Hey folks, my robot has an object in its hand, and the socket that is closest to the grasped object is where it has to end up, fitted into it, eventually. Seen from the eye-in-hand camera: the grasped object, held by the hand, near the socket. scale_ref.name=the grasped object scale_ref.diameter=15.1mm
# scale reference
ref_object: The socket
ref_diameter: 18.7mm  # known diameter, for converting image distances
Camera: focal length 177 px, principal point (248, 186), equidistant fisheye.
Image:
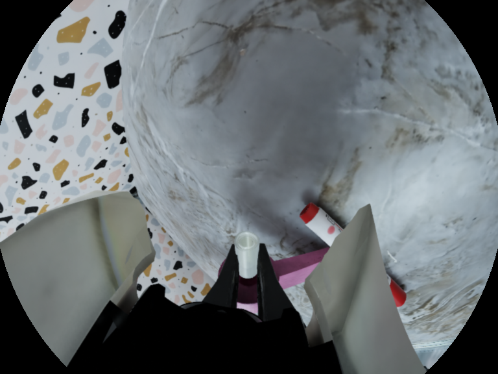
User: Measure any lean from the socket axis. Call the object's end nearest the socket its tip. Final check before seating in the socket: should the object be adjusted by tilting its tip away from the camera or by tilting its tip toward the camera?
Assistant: It should be adjusted by tilting its tip 5° away from the camera.
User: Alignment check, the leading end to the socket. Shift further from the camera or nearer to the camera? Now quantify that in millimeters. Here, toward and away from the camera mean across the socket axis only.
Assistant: nearer, 1.5 mm
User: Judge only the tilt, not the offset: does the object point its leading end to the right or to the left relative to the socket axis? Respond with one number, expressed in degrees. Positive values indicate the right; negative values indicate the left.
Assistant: -2
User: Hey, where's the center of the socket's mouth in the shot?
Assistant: (248, 274)
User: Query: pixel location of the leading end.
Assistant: (247, 269)
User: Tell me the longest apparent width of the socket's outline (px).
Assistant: 25 px
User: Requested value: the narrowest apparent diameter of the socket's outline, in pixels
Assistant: 22 px
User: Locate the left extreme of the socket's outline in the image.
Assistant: (236, 275)
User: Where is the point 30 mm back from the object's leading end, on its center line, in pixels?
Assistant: (246, 246)
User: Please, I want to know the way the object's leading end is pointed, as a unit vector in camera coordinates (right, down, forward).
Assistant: [0.01, 0.82, 0.58]
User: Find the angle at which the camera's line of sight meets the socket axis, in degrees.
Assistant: 22°
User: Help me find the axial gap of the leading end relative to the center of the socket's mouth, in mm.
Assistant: 7.2 mm
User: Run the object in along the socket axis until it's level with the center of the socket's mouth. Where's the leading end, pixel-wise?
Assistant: (248, 273)
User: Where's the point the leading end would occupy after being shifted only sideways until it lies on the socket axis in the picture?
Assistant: (248, 271)
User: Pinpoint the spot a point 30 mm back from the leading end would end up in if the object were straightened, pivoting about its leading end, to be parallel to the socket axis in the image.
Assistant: (245, 250)
